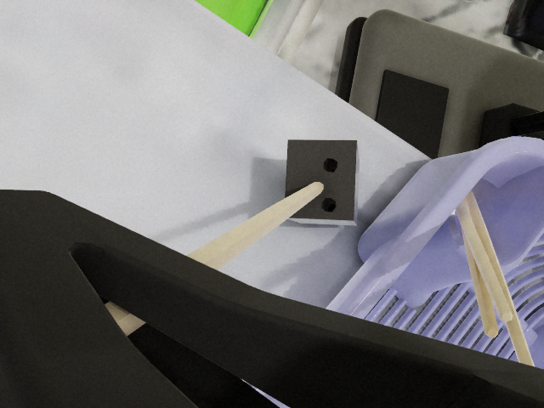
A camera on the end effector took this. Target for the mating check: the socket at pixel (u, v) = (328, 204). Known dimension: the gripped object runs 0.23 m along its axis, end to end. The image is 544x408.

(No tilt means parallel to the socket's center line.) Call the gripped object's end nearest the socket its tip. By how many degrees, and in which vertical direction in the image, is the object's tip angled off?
12° up
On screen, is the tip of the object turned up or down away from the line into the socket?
up
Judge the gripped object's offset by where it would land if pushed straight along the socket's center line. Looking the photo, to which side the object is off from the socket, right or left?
Left
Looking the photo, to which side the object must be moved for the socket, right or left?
Right
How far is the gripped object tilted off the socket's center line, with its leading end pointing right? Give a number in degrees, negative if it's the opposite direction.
+2
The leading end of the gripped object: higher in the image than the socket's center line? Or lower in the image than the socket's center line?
higher
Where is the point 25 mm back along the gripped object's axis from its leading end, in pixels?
[310, 192]
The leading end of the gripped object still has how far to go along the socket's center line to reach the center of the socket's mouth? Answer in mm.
Unclear from nearly end-on: roughly 0 to 21 mm. A look from the side would help.
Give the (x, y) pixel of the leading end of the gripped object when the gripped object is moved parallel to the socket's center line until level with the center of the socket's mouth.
[319, 188]
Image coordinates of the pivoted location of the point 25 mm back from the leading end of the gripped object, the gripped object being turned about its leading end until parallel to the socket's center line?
[312, 180]
